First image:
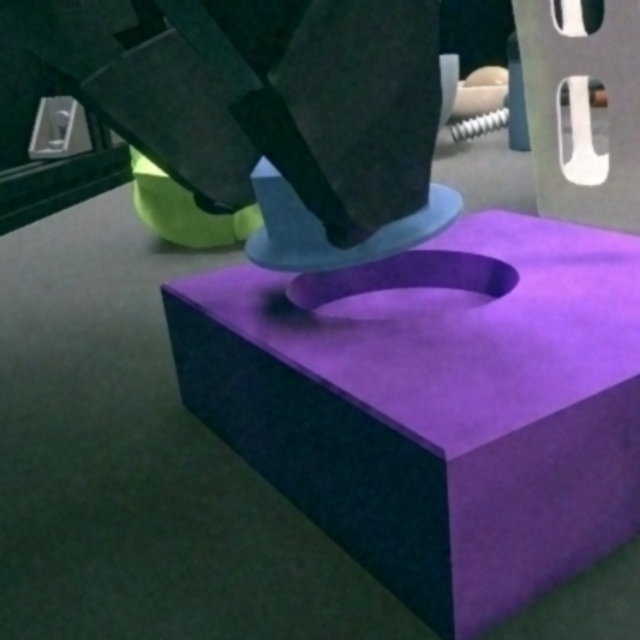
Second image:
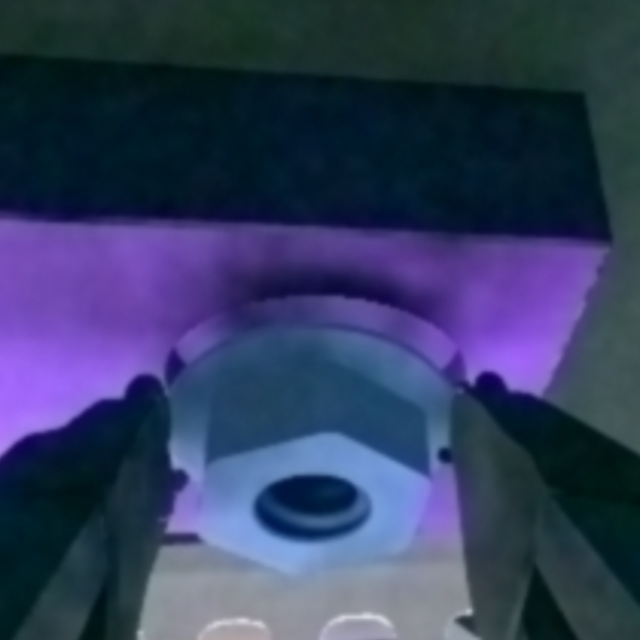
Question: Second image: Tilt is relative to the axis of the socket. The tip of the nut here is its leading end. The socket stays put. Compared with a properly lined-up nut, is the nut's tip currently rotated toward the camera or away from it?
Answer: The tip is rotated 10° away from the camera.
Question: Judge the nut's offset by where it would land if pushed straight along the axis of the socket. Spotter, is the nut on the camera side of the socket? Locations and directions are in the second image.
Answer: Yes
